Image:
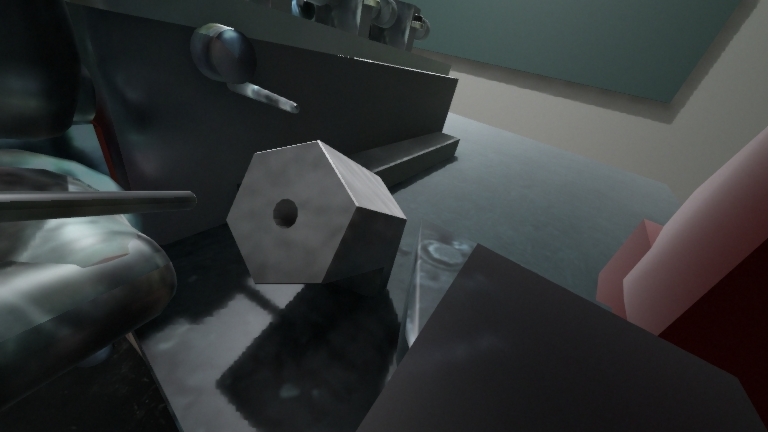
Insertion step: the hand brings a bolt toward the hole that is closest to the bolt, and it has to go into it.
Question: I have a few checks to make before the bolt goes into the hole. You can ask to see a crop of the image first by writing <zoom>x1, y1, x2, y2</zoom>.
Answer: <zoom>0, 0, 380, 380</zoom>
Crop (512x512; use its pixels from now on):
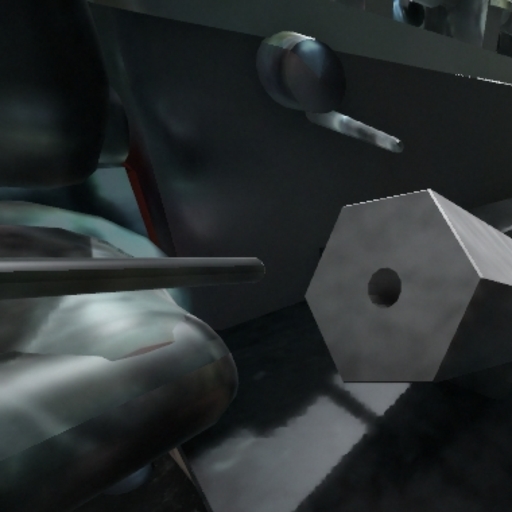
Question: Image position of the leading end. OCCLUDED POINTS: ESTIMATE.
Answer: (257,269)
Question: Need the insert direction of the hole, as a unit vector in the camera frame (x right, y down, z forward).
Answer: [0.34, 0.08, 0.94]
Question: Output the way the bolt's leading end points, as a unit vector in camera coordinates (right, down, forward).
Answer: [0.28, -0.09, 0.95]
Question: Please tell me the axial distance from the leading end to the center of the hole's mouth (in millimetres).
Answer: 19.0
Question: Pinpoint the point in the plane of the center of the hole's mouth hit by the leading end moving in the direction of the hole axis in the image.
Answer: (343,281)
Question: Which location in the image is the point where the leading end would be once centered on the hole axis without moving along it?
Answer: (305,277)
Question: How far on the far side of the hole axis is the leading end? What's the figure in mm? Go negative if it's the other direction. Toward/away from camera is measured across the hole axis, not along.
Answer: 11.2
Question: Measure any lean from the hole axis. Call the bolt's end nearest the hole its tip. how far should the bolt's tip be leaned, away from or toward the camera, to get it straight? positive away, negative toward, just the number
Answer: -4°
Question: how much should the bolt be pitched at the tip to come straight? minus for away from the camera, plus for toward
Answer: +4°
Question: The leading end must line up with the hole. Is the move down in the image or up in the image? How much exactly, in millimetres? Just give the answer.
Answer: 0.2 mm down
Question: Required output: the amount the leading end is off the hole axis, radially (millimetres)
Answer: 11.2
